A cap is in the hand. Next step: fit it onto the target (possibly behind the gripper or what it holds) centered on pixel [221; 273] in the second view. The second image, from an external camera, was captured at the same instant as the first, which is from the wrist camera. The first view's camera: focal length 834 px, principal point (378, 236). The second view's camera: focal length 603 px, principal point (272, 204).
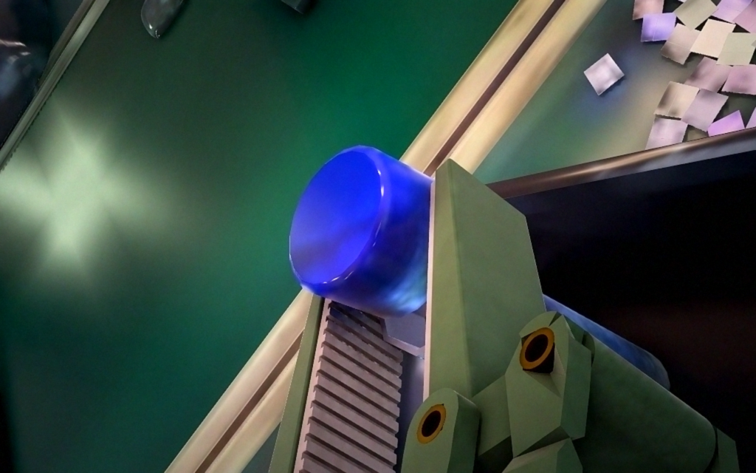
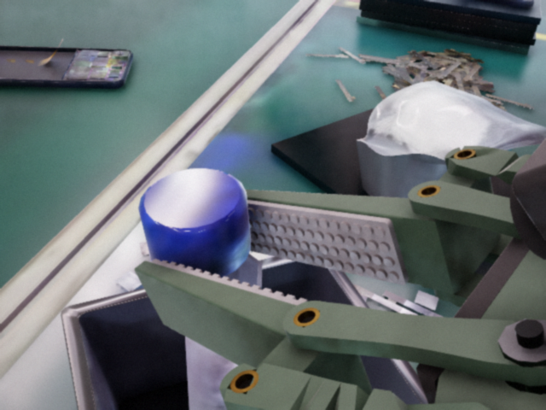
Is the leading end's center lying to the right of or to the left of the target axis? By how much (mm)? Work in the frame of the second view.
6.9 mm left
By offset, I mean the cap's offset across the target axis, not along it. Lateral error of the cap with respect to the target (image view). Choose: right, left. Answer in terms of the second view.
Left
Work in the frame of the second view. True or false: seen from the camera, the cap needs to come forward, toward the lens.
True
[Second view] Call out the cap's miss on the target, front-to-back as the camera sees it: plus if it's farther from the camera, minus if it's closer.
+8.8 mm
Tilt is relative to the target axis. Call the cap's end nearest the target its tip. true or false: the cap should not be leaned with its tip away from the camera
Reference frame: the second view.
true
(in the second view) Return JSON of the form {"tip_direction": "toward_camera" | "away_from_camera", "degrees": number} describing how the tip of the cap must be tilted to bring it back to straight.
{"tip_direction": "toward_camera", "degrees": 2}
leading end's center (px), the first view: (403, 247)
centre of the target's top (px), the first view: (423, 293)
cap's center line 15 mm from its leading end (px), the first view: (355, 226)
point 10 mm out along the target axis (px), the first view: (395, 280)
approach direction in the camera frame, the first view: [0.65, 0.33, 0.68]
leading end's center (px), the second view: (200, 246)
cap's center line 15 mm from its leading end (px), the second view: (194, 212)
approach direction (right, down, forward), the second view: [-0.05, 0.80, 0.60]
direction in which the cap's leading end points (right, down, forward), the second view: [0.05, 0.77, 0.63]
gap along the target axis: 4.1 mm
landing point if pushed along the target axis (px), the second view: (201, 255)
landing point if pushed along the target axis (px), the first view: (414, 252)
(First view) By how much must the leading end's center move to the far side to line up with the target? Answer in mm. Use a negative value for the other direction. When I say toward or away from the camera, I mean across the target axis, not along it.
-8.2
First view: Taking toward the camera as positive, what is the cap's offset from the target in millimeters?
-8.2 mm
